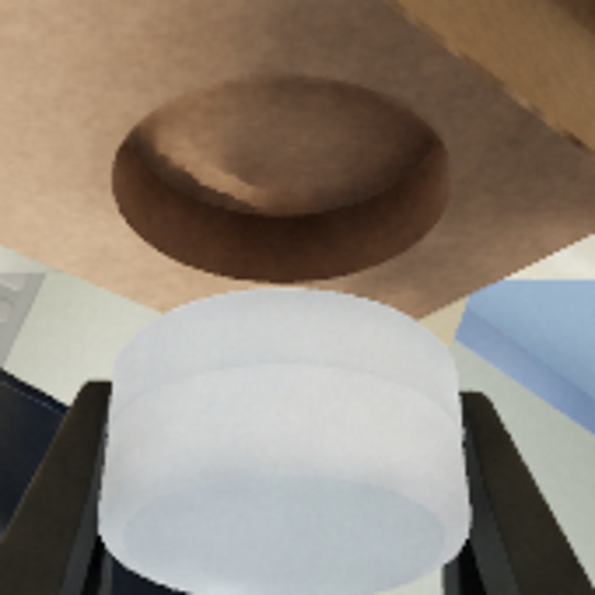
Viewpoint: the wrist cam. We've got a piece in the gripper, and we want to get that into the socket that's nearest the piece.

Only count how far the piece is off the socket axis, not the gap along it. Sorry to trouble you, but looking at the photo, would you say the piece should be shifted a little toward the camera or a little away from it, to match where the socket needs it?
toward

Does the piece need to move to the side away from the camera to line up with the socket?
No

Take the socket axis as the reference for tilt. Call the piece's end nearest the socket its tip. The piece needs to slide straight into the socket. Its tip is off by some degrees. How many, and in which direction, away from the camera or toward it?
4 degrees, away from the camera.

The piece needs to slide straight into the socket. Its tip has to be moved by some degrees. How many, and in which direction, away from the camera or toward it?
4 degrees, toward the camera.
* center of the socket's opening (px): [282, 193]
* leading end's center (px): [284, 384]
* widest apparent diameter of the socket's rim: 342 px
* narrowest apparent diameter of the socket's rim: 207 px
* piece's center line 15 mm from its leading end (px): [284, 501]
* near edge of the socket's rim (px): [281, 74]
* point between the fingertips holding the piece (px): [284, 410]
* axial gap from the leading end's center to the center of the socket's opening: 22.7 mm
